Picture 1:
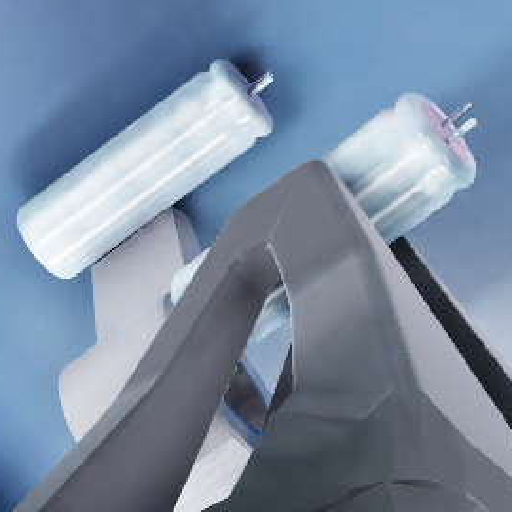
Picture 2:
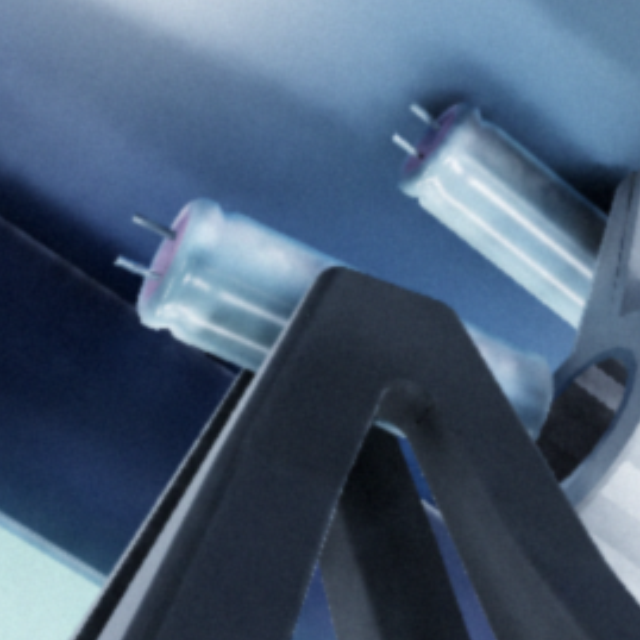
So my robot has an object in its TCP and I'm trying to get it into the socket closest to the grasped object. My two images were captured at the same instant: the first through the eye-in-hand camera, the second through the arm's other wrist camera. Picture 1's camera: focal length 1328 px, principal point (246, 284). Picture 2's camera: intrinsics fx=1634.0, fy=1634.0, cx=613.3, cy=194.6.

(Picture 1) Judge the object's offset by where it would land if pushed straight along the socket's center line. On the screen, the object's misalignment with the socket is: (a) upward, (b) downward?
(a) upward

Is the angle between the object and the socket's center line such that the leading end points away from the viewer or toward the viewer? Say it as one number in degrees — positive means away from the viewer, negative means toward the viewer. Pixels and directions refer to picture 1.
11

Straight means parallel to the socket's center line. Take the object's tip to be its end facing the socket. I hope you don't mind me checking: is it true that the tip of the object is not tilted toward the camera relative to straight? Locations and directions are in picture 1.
Yes
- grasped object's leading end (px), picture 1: (202, 317)
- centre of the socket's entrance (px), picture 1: (231, 379)
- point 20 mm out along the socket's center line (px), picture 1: (353, 291)
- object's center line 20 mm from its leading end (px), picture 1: (316, 230)
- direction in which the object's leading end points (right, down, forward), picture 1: [-0.73, 0.56, 0.39]
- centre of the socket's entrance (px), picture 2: (571, 426)
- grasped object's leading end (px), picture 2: (522, 418)
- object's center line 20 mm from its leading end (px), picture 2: (354, 342)
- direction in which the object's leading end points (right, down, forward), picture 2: [0.82, 0.43, 0.37]
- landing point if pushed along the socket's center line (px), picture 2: (534, 427)
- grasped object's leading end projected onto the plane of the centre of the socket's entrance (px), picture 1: (192, 325)
